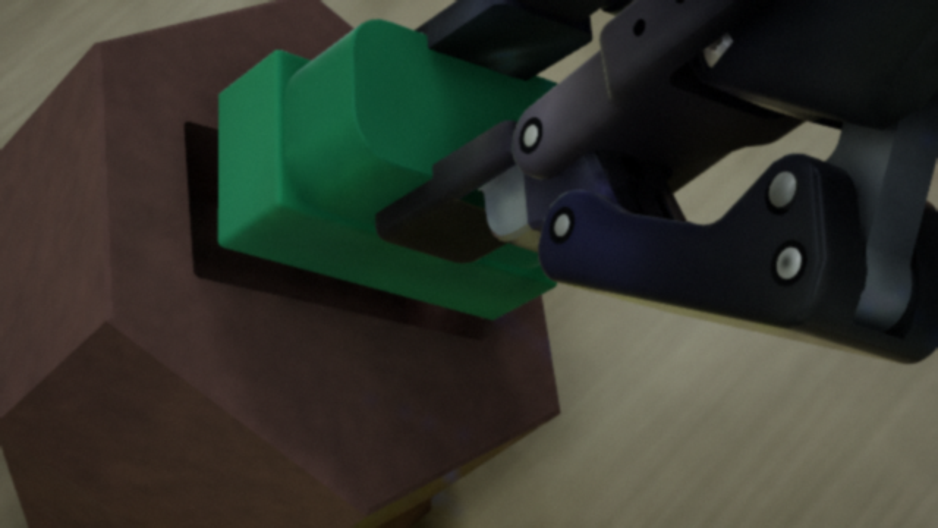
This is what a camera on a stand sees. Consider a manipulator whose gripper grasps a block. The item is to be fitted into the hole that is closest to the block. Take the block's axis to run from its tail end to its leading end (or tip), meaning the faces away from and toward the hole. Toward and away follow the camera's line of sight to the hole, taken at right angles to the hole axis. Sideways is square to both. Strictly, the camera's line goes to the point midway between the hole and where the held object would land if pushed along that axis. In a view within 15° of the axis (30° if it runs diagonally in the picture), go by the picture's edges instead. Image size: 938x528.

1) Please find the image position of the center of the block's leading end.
[361, 209]

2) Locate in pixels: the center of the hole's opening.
[338, 233]

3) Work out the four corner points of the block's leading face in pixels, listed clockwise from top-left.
[218, 90], [487, 177], [496, 321], [217, 246]

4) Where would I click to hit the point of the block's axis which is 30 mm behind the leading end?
[461, 146]

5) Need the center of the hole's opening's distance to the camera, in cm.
38.1 cm

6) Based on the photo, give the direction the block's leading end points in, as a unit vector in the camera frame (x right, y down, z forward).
[-0.62, 0.35, 0.70]

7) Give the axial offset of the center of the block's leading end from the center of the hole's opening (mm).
9.1 mm

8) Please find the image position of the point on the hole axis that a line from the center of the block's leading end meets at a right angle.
[364, 211]

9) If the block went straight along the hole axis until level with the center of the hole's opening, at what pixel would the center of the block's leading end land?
[335, 232]

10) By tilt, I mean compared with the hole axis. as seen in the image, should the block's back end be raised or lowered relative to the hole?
it should be raised.

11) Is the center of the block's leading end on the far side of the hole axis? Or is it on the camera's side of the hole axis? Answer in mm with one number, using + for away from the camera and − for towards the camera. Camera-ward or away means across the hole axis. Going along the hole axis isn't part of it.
-0.2

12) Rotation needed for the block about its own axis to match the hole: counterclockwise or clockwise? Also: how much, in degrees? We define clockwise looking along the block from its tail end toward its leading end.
Counterclockwise, 1°
